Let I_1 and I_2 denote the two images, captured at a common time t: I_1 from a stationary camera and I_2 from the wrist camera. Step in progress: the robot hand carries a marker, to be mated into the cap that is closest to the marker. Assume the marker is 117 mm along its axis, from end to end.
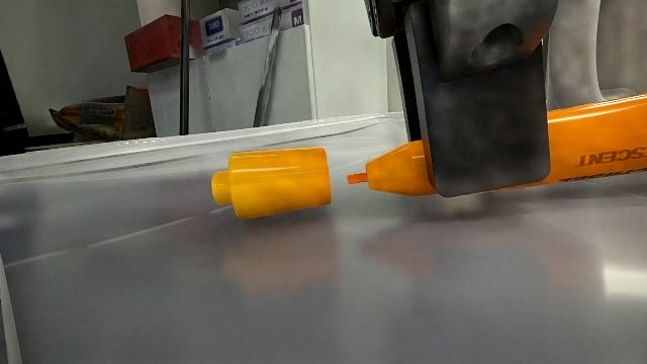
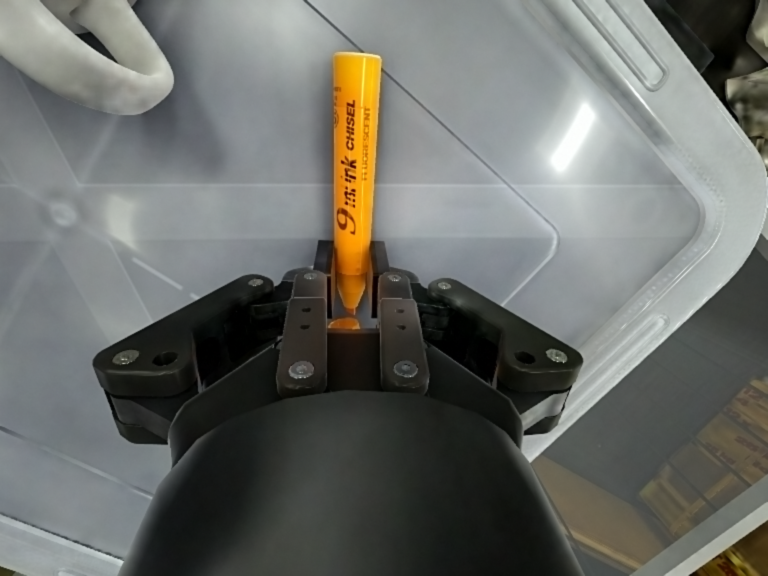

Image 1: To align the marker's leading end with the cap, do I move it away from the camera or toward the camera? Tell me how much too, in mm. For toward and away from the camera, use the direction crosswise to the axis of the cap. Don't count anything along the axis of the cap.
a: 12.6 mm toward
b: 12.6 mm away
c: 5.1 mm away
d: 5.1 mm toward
c

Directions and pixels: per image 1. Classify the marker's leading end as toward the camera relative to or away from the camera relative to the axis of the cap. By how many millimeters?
Toward, 5.1 mm

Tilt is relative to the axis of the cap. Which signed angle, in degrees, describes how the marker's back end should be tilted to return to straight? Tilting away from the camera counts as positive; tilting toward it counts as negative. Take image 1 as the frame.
+12°

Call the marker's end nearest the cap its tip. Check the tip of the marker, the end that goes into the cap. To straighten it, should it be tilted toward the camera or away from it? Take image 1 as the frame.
Toward the camera
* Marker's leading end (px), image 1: (348,179)
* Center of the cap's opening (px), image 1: (327,175)
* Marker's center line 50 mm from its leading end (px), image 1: (557,146)
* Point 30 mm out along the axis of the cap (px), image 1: (432,162)
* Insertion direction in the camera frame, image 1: [-0.99, 0.12, -0.06]
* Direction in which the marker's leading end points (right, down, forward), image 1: [-0.98, 0.15, 0.15]
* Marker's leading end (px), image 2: (351,314)
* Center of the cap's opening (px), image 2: (343,324)
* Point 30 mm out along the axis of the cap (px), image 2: (332,271)
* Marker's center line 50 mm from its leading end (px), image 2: (354,221)
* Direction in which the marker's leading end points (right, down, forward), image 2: [-0.06, 0.89, 0.44]
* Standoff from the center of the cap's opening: 4.9 mm
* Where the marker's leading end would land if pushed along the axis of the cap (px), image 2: (353,322)
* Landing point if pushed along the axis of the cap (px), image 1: (329,181)
